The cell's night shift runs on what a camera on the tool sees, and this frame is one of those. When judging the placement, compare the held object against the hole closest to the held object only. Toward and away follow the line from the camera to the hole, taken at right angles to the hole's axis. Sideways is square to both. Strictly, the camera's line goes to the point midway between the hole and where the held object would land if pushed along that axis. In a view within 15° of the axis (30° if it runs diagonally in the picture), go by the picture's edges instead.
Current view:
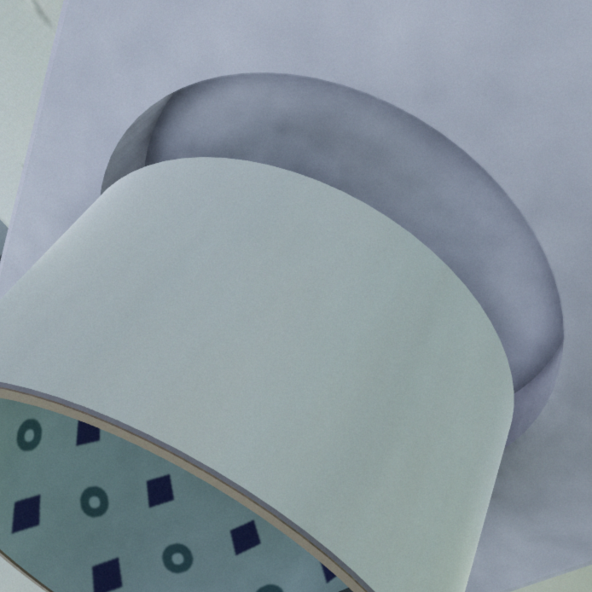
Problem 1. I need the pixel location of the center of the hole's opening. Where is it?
(303, 310)
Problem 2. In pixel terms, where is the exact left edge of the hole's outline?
(101, 180)
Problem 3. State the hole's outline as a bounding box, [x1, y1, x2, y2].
[99, 73, 563, 476]
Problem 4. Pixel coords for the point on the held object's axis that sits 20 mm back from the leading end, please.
(225, 444)
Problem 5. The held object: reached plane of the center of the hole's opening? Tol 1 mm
no
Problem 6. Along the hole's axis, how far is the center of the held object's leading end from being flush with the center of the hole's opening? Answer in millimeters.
7.9 mm
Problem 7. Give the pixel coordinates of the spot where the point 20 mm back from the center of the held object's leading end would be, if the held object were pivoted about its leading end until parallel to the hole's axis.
(222, 438)
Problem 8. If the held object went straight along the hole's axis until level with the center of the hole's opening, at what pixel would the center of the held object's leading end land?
(294, 327)
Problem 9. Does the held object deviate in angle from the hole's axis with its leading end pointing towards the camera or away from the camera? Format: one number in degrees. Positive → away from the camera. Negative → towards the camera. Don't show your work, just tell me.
-3.6
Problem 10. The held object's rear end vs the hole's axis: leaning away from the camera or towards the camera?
away
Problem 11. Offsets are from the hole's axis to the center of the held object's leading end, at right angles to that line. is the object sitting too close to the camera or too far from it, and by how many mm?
too far from the camera, 5.0 mm
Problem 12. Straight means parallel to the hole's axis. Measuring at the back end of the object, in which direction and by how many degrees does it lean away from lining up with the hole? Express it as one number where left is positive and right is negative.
-2.5°
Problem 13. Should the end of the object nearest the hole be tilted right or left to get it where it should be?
right
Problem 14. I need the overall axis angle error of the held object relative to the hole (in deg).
4.4
